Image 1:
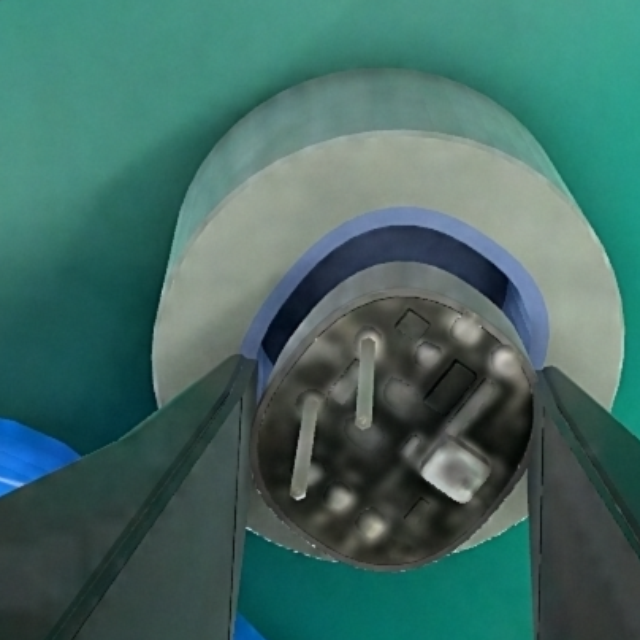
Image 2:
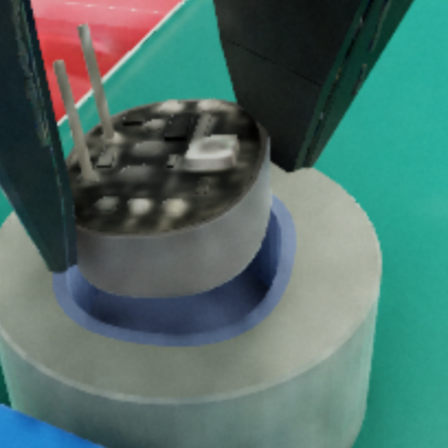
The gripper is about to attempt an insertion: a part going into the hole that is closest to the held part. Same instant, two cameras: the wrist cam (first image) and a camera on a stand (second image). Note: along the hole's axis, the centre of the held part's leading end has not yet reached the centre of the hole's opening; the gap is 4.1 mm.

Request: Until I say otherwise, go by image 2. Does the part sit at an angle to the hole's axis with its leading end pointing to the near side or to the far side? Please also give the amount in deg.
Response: 2° to the near side
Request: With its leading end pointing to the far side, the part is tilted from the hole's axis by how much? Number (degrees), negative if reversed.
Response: -2
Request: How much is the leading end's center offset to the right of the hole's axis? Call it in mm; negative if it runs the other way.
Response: 0.2
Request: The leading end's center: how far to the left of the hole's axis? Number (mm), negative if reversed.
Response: -0.2
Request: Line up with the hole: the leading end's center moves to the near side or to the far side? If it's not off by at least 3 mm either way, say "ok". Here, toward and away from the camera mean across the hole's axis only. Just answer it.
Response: ok
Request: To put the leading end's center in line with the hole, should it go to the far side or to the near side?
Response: far side
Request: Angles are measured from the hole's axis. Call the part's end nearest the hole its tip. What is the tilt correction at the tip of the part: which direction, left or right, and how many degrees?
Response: Left, 6°
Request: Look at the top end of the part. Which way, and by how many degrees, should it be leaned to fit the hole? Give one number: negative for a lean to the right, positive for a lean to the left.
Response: -6°
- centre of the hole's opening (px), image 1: x=393, y=359
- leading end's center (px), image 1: x=396, y=385
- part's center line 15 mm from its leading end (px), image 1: x=395, y=457
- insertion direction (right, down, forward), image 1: [-0.11, -0.22, 0.97]
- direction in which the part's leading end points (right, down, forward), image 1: [-0.02, -0.14, 0.99]
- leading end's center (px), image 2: x=172, y=230
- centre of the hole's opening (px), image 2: x=172, y=251
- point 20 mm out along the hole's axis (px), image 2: x=163, y=121
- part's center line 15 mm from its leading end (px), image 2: x=151, y=129
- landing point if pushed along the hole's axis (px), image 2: x=174, y=255
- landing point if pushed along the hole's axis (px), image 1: x=392, y=364
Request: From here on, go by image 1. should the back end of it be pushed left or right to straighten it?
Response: right
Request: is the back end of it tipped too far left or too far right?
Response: left
